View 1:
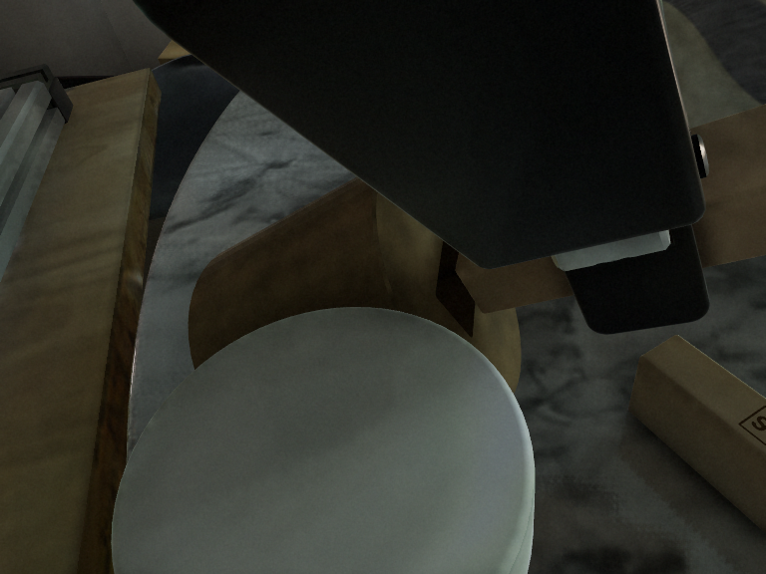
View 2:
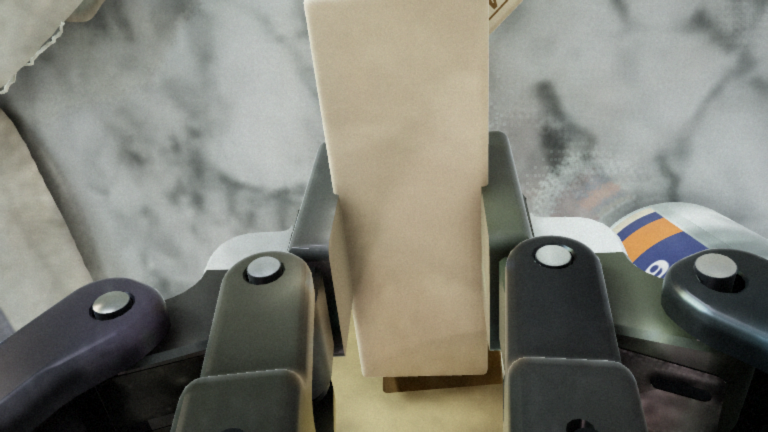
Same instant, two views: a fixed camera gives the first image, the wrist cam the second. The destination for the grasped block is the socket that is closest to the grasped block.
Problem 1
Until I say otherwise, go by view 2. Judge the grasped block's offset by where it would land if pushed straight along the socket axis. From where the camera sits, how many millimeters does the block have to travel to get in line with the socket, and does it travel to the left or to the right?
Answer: 3 mm, to the right
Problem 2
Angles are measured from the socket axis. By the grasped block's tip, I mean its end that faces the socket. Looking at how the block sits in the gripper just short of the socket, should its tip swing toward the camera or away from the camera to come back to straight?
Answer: Its tip should swing 5° away from the camera.
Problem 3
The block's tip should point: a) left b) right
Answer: b
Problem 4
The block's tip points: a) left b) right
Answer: a
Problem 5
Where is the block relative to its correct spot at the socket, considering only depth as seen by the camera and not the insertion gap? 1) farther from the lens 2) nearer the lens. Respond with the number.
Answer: 2
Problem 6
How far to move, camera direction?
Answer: 1 mm away from the camera.
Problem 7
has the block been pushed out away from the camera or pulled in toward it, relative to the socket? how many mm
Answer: pulled in toward the camera, 1 mm
